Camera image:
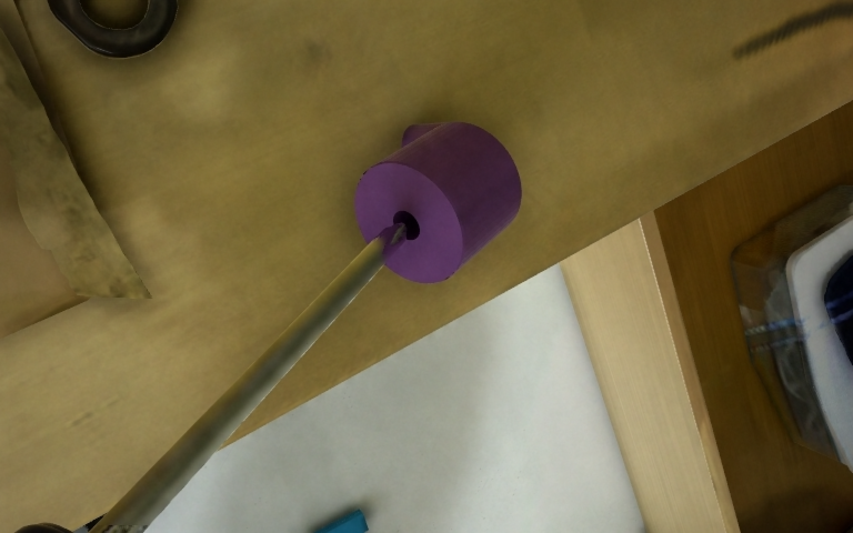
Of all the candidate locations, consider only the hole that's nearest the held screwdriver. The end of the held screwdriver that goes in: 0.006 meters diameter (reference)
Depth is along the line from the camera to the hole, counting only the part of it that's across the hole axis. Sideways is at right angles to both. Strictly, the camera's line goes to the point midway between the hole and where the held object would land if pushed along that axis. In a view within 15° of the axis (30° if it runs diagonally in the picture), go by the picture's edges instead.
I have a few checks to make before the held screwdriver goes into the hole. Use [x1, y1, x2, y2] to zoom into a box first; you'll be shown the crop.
[300, 150, 470, 320]
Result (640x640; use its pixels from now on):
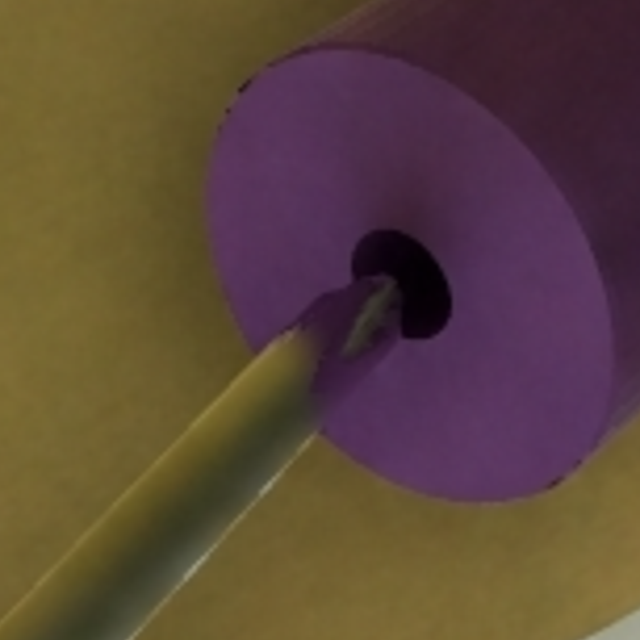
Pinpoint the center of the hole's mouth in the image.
[401, 284]
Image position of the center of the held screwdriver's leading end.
[387, 288]
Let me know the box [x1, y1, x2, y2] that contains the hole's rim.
[351, 228, 451, 340]
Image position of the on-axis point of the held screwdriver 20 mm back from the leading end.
[243, 442]
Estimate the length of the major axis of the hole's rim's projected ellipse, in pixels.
123 px
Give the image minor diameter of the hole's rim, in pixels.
84 px
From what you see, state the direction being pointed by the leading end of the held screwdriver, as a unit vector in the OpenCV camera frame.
[0.41, -0.51, 0.75]
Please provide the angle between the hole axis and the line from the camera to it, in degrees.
47°
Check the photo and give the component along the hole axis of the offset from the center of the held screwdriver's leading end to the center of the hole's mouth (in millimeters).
1.5 mm
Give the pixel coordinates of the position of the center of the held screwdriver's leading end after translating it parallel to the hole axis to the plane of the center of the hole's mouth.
[400, 279]
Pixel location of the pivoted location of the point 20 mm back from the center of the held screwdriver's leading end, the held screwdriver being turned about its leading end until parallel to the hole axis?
[196, 428]
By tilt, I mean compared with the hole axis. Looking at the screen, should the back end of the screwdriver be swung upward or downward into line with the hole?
upward
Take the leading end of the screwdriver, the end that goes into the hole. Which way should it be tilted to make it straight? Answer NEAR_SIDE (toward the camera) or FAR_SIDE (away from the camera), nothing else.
NEAR_SIDE
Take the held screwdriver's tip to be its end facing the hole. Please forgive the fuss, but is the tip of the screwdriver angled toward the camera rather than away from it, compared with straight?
No
